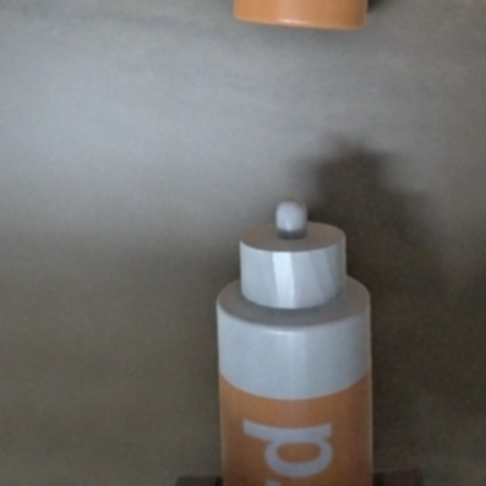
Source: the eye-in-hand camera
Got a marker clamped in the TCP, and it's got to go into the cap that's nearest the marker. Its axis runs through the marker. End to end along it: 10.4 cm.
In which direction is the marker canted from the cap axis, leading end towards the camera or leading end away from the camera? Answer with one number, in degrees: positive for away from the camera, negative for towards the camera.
8
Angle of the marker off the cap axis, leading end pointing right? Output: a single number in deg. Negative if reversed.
-6
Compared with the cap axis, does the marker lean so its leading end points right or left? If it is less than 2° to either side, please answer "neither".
Left
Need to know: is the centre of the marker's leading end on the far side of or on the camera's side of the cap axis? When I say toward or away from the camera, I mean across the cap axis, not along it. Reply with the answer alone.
Camera's side
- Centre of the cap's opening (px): (299, 22)
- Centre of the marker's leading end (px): (291, 197)
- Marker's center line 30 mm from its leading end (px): (297, 435)
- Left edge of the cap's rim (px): (243, 17)
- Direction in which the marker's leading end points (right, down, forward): [-0.02, -0.99, -0.10]
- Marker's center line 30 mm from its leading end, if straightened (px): (274, 414)
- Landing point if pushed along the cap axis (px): (304, 27)
